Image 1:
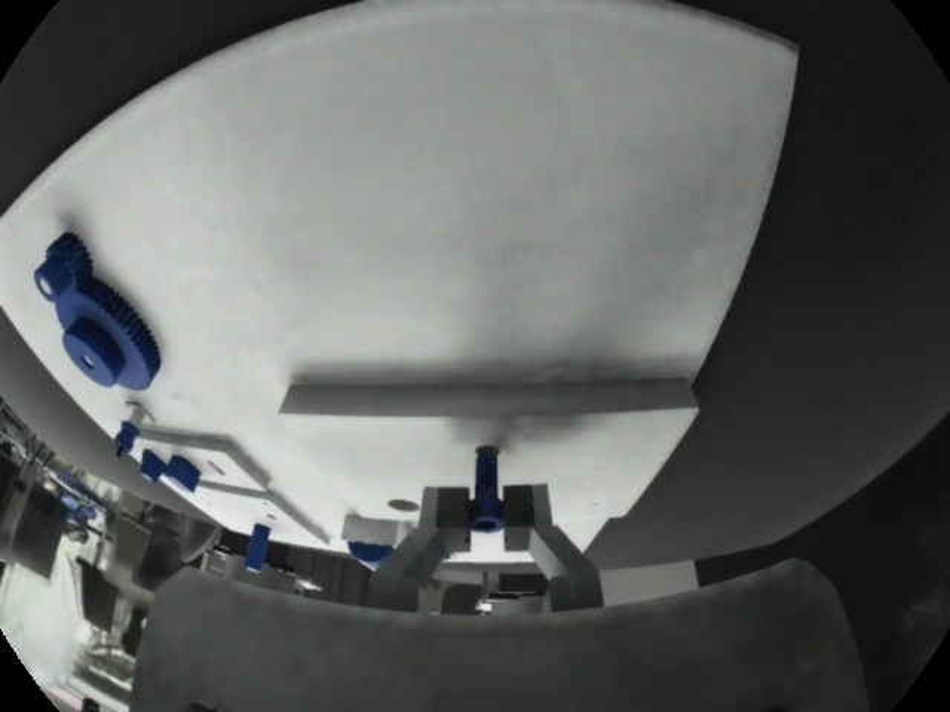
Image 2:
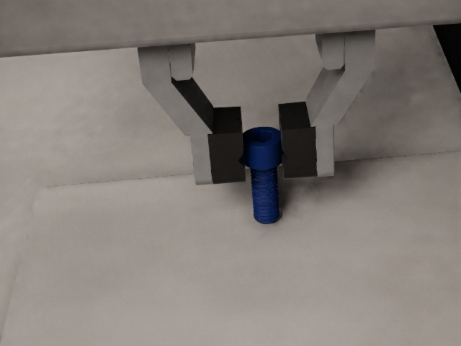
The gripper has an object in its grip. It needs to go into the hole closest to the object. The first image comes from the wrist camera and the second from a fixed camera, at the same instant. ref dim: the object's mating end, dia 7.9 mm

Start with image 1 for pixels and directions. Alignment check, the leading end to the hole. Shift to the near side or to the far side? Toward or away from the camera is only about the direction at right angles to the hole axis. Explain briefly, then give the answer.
Image 1: leading end at (486, 458), hole at (487, 451)
Image 2: leading end at (266, 215), hole at (268, 213)
Let g be the gap along the axis, d the offset away from image 1's camera, and s the offset to the right in image 1
s ≈ -0.4 mm
In image 1 it looks 2.5 mm out along the axis: 0.87 g + 0.49 d = 2.5
In image 2 it looks -0.6 mm out along the axis: 0.73 g - 0.68 d - 0.04 s = -0.6
Solving: g = 1.5 mm, d = 2.5 mm
=> Near side

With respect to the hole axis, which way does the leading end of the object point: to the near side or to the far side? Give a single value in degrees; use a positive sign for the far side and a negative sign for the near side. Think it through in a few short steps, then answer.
Leading end at (486, 458)
20 mm back along its center line: (486, 505)
If it were straight, that would be at (485, 509)
The difference has a component of 3.3 px to the near side
At about 1.03 px/mm, that's 3.3 / 1.03 = 3.2 mm
Its tail end leans asin(3.2 / 20) = 9° that way, so its leading end points to the far side
=> 9

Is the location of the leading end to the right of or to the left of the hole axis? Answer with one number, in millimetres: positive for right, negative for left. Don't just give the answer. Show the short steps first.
Leading end at (486, 458), hole at (487, 451)
Gap along the axis ≈ 1.5 mm
Pushed straight in, it lands at (486, 454)
Its miss has a component of 1.0 px left
Scale that way ≈ 2.73 px/mm
Offset = 1.0 / 2.73 = 0.4 mm
=> -0.4
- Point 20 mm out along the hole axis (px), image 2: (263, 164)
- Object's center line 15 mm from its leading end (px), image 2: (264, 173)
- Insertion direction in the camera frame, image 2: [0.10, 0.76, 0.64]
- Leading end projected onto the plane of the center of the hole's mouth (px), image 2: (267, 219)
